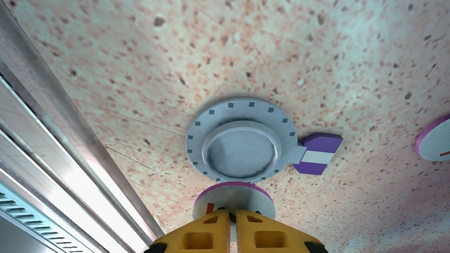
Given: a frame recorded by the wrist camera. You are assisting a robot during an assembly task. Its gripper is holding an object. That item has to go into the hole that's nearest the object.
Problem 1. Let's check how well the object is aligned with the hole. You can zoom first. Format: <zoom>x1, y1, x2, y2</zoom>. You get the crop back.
<zoom>140, 63, 330, 253</zoom>
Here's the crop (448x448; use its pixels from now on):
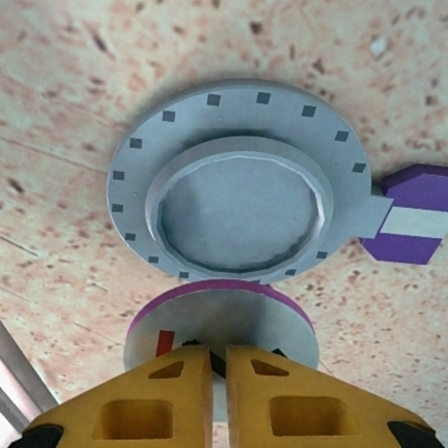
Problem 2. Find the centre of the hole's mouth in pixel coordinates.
(239, 223)
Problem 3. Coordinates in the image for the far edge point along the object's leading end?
(226, 408)
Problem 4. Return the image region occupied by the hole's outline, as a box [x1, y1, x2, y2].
[159, 159, 322, 276]
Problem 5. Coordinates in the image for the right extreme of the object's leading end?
(315, 343)
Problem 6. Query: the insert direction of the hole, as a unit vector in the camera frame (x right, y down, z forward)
[0.00, -0.57, 0.82]
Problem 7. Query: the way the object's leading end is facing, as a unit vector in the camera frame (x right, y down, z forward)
[0.00, -0.45, 0.89]
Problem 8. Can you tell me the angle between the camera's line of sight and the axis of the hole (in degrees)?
44°
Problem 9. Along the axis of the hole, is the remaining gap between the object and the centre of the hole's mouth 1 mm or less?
No
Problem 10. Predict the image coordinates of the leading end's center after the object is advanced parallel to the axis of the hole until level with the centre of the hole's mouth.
(216, 241)
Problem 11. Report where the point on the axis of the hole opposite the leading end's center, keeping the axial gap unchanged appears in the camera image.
(250, 331)
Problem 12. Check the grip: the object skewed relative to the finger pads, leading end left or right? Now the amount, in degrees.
0°
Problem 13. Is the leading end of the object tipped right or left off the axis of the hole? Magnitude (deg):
Left, 1°
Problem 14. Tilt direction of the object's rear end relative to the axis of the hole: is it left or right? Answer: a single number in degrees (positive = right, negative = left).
+1
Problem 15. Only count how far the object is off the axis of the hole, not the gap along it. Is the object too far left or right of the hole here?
left
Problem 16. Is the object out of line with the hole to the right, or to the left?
left
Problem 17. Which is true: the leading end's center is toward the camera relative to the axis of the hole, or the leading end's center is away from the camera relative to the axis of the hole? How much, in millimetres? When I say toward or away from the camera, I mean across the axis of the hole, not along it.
Away, 6.1 mm
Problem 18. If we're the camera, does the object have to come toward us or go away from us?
toward us
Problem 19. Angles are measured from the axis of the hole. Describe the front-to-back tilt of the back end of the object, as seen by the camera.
Leaning toward the camera
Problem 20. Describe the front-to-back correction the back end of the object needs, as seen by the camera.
Leaning away from the camera
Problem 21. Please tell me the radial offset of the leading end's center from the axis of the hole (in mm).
8.9 mm
